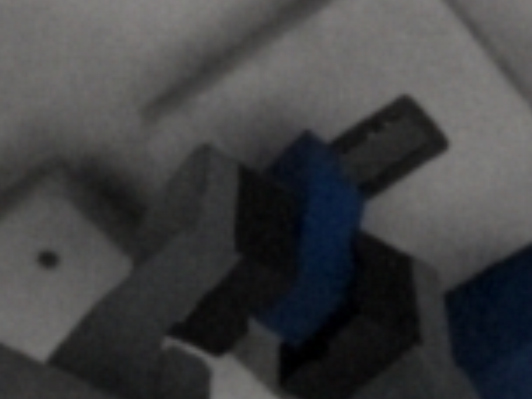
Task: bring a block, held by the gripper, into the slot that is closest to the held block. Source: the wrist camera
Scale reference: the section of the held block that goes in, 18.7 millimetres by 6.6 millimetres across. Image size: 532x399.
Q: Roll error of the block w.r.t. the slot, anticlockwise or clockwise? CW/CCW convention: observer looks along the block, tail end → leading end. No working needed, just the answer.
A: Anticlockwise

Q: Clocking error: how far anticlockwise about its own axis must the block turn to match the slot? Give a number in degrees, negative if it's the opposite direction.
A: -10

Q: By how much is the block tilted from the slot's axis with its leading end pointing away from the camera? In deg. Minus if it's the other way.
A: 0

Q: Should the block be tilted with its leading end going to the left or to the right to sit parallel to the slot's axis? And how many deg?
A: Right, 1°

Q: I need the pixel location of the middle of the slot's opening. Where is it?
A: (364, 161)

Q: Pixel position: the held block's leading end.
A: (281, 180)

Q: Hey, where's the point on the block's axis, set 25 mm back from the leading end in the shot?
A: (294, 299)

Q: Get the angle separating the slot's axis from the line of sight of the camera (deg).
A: 36°

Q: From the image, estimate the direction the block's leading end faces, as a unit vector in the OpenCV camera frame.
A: [-0.01, -0.38, 0.92]

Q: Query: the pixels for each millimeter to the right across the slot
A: 6.5

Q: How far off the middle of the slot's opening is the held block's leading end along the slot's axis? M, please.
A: 0.0031 m

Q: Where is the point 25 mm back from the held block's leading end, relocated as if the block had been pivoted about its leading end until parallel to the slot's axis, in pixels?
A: (291, 298)

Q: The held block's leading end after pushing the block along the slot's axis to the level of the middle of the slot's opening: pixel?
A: (280, 168)

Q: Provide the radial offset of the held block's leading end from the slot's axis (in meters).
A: 0.0130 m
